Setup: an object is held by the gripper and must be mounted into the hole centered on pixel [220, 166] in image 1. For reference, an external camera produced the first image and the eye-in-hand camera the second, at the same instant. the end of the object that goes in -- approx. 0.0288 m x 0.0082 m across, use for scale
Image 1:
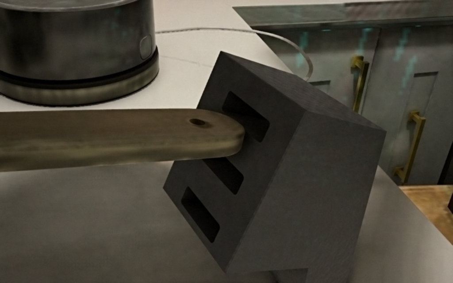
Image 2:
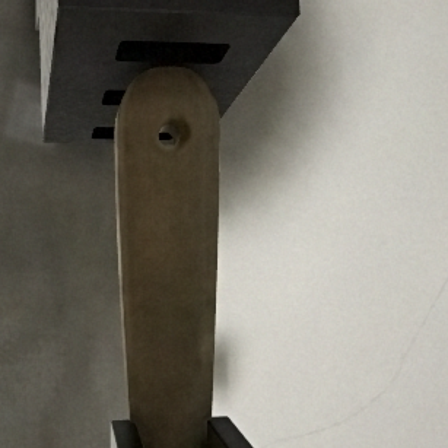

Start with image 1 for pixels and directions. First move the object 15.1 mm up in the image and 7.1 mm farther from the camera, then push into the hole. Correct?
Not yet. That move goes the wrong way. Swing the object's back end 11 degrees up in the image and 3 degrees closer to the camera, pivoting on its leading end. Turn it 4 degrees clockwise, as seen from its back end. Shift the object 15.1 mm down in the image and 7.1 mm farther from the camera. Then push it straight in.
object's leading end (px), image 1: [236, 130]
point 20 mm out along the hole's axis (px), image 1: [179, 161]
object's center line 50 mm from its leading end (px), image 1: [113, 136]
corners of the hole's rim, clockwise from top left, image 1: [207, 139], [245, 176], [235, 196], [199, 157]
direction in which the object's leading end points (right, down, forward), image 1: [0.82, -0.05, 0.57]
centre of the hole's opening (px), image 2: [150, 98]
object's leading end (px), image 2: [166, 70]
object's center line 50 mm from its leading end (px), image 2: [167, 252]
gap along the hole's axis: 0.9 mm
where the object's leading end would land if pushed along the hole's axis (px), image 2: [165, 67]
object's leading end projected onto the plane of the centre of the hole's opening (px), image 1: [237, 130]
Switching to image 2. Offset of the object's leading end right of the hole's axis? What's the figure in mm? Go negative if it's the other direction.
4.8
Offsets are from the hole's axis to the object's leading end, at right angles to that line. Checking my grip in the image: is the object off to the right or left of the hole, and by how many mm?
Right, 4.8 mm
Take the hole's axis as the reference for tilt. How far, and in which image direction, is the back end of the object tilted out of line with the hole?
2° to the left
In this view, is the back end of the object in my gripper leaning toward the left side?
Yes
